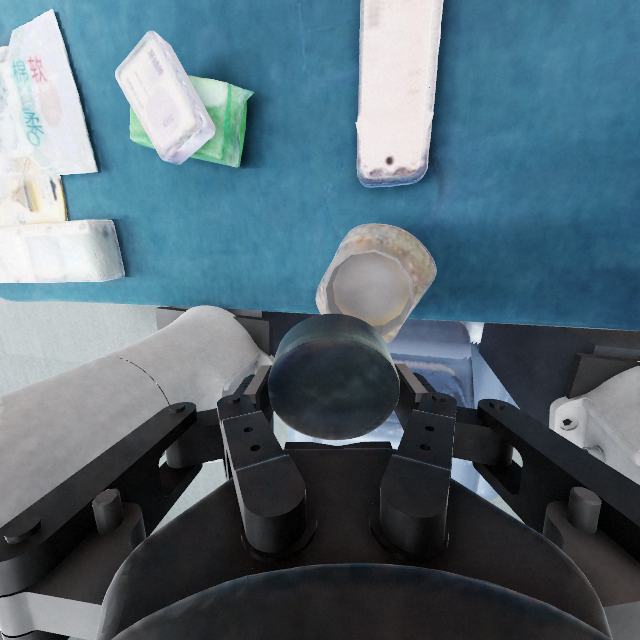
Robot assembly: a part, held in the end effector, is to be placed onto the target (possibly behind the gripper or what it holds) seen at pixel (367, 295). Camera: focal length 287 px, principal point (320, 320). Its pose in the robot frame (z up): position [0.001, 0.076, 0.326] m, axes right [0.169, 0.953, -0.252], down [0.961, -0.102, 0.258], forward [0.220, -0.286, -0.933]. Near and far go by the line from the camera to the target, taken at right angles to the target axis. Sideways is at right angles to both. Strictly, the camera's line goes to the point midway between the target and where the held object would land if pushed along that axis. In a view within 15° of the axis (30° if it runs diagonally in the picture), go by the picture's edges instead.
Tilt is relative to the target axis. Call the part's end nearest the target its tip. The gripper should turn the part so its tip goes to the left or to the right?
So the tip goes to the right.
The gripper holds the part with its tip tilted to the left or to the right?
The tip is tilted to the left.
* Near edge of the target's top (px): (389, 254)
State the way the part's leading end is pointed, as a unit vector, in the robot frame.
[-0.23, -0.19, -0.95]
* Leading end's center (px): (332, 364)
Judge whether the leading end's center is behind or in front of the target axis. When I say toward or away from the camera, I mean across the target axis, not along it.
Behind
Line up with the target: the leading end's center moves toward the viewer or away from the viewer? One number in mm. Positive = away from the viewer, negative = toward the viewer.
-34
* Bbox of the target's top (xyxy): [324, 249, 413, 337]
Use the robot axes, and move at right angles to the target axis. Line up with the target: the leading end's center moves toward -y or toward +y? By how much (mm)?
+y, 19 mm
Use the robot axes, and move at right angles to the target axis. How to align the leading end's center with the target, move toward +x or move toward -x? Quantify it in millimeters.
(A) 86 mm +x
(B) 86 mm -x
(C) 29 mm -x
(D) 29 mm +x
C
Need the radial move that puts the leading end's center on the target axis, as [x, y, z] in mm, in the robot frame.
[-28.9, 18.8, 0.0]
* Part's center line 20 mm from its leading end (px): (333, 389)
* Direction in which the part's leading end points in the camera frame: [0.02, -0.45, 0.89]
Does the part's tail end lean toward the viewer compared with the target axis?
No
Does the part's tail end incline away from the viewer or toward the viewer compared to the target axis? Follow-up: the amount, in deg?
Away, 4.6°
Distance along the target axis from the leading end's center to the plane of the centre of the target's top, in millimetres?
Can't tell exactly when looking along the axis: probably 32 to 51 mm. A side view would settle it.
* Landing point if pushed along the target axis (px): (344, 342)
